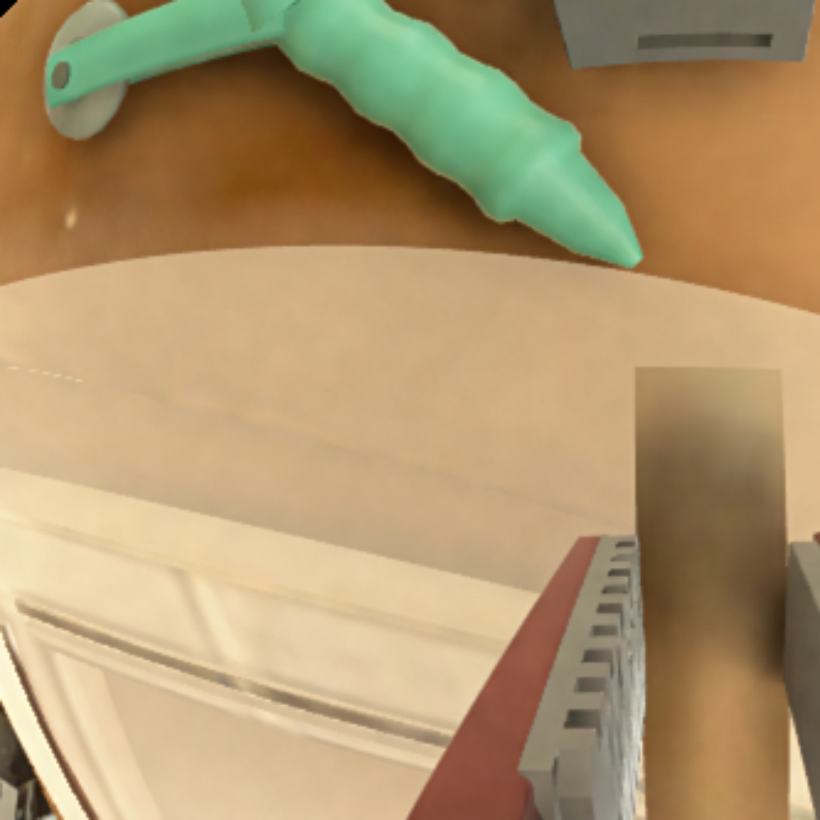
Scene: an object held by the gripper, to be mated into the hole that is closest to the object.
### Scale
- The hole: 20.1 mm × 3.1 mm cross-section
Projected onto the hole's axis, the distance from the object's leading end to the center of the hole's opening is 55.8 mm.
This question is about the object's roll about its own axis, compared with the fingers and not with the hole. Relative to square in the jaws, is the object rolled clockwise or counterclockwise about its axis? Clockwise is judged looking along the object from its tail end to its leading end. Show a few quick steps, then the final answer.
Across its leading end, its midline runs from (634, 368) to (780, 370)
Square in the fingers, that would run from (635, 370) to (781, 368)
So it's rolled about 5° clockwise
Final answer: clockwise
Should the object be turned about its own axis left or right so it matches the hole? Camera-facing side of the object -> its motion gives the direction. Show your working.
Across its leading end, its midline runs from (634, 368) to (780, 370)
Matched to the hole, that would run from (635, 371) to (781, 368)
So it's rolled about 7° right
Final answer: left
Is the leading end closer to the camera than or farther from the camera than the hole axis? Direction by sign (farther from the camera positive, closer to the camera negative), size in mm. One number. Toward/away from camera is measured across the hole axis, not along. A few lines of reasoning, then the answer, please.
Leading end at (708, 368), hole at (703, 40)
Gap along the axis ≈ 55.8 mm
Pushed straight in, it lands at (702, 54)
Its miss has a component of 14.7 px farther from the camera
Scale that way ≈ 4.28 px/mm
Offset = 14.7 / 4.28 = 3.4 mm
Final answer: 3.4
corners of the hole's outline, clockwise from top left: (634, 36), (772, 34), (770, 47), (636, 49)
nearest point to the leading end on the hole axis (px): (710, 359)
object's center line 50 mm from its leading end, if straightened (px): (717, 775)
